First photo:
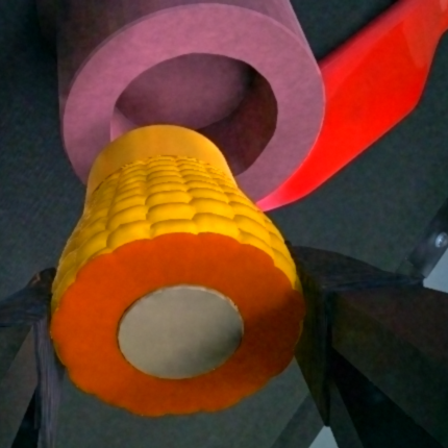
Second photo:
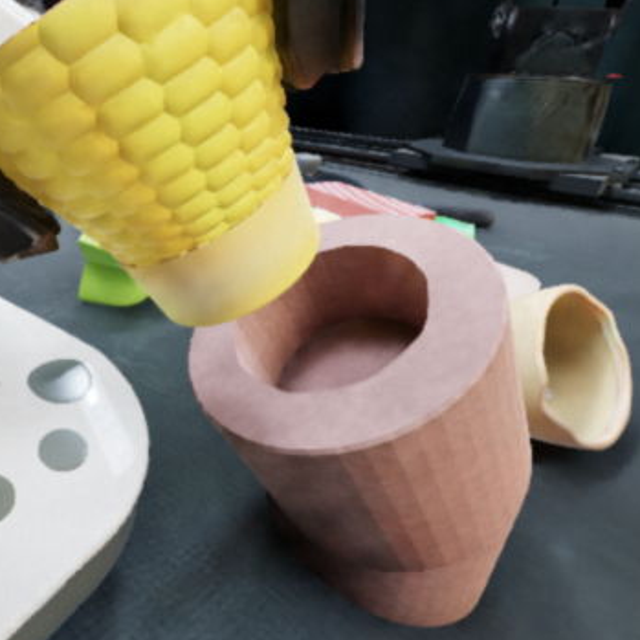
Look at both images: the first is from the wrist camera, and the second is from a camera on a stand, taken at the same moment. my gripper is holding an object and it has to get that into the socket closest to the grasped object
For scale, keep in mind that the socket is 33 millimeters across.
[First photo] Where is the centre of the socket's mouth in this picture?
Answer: (193, 125)

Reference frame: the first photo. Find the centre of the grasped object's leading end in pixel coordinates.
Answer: (158, 184)

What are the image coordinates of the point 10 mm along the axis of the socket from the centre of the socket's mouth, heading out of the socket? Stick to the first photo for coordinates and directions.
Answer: (200, 156)

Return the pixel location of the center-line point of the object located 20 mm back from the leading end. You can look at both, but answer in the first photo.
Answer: (168, 252)

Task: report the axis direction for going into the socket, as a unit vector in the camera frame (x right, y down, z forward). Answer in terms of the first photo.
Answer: [-0.07, -0.67, 0.74]

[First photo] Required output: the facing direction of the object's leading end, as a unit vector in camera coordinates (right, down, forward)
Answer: [-0.04, -0.60, 0.80]

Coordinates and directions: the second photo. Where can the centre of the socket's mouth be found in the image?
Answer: (322, 310)

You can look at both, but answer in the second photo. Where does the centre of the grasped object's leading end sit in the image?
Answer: (239, 268)

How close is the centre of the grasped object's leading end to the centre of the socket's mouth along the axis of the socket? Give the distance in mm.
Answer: 15.9 mm

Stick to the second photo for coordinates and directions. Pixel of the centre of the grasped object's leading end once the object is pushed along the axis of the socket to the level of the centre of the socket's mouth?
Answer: (277, 336)

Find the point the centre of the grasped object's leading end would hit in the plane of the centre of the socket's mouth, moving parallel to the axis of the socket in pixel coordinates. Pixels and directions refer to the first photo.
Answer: (149, 132)

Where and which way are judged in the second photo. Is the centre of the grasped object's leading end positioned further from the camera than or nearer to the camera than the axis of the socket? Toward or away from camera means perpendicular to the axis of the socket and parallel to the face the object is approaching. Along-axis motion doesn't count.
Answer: nearer

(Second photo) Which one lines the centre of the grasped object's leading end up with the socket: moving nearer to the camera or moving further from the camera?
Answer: further

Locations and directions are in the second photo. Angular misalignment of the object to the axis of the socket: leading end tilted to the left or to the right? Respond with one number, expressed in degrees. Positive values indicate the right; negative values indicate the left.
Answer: 1

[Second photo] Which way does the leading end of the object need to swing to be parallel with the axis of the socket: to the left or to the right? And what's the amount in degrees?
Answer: left, 1 degree

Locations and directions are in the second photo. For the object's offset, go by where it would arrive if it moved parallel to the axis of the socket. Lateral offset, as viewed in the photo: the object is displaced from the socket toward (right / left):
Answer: Left

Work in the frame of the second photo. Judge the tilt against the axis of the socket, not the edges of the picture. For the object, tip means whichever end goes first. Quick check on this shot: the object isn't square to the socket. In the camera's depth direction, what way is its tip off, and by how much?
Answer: Toward the camera, 5°

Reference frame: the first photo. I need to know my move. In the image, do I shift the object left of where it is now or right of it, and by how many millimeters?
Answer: Right of it, 8.7 mm
